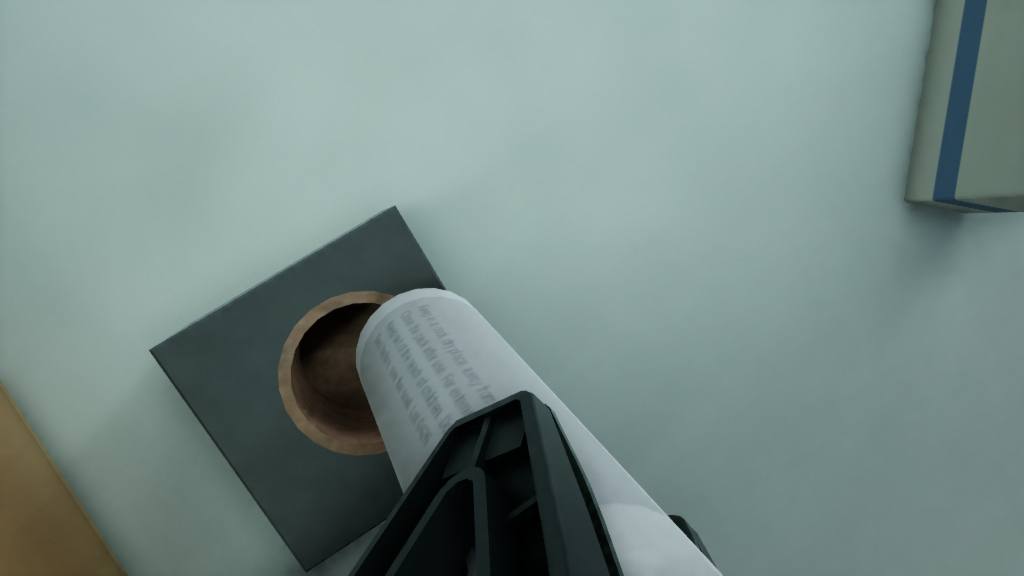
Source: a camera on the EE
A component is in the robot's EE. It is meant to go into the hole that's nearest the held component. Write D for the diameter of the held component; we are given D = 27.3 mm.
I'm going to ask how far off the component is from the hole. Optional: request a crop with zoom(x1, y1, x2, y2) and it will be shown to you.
zoom(160, 96, 640, 576)
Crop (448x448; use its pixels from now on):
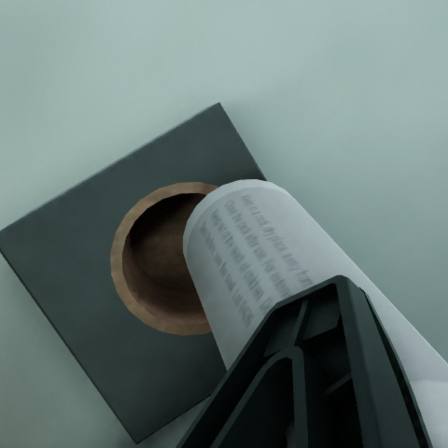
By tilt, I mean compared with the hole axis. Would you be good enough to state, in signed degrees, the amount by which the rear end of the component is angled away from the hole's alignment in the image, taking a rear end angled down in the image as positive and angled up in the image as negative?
+13°
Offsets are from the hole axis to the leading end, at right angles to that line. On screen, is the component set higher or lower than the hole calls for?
higher
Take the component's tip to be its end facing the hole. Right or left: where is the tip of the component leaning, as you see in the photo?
left
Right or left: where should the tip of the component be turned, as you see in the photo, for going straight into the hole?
right
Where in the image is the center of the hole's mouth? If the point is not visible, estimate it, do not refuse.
(191, 259)
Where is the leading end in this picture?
(243, 235)
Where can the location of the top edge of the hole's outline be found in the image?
(190, 192)
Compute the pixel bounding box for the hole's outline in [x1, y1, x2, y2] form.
[121, 192, 257, 325]
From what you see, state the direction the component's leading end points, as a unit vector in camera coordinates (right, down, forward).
[-0.34, -0.29, 0.90]
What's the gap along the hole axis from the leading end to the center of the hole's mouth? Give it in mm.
Can't tell exactly when looking along the axis: probably 2 to 19 mm. A side view would help.
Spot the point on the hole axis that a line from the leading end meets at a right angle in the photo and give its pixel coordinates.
(192, 263)
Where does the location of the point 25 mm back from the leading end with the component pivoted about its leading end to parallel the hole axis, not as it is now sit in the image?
(258, 256)
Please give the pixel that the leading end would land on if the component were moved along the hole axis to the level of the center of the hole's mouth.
(241, 231)
